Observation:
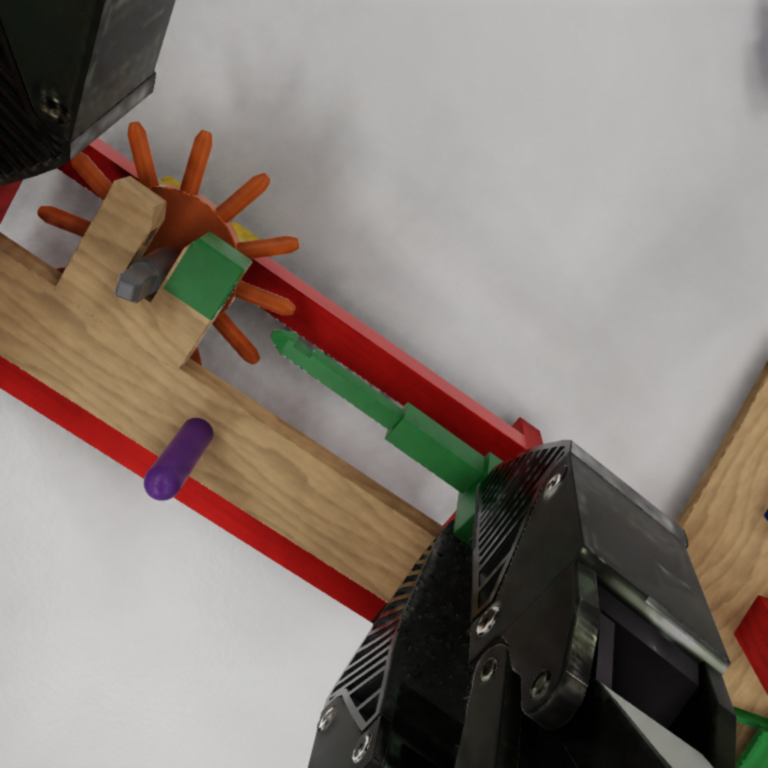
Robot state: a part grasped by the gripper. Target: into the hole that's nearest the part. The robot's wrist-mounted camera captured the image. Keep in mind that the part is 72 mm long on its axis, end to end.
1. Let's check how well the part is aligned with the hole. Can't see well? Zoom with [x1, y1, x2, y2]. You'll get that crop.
[140, 210, 380, 450]
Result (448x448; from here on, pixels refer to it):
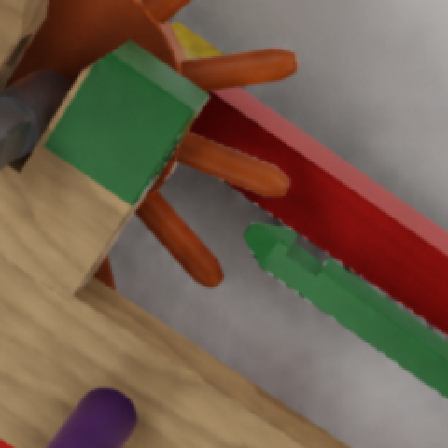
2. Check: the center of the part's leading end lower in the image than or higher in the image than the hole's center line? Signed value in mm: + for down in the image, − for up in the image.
1.8
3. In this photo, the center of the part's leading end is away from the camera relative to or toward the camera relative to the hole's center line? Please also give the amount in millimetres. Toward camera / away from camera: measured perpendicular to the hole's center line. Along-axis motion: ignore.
Hard to tell from this view: somewhere between 5.0 mm toward and 13.0 mm away. A closer look or another angle would help.
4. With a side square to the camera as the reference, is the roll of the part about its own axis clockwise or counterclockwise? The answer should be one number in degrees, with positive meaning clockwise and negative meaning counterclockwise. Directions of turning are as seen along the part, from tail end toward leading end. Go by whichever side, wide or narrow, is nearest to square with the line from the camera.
-29
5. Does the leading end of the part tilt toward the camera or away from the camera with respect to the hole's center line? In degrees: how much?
0 degrees
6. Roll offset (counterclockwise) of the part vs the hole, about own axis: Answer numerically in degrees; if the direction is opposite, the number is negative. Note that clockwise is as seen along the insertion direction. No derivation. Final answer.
9
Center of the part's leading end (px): [247, 228]
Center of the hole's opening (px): [166, 157]
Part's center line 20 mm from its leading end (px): [376, 320]
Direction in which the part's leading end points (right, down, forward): [-0.80, -0.58, -0.15]
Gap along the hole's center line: 13.2 mm
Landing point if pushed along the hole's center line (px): [157, 168]
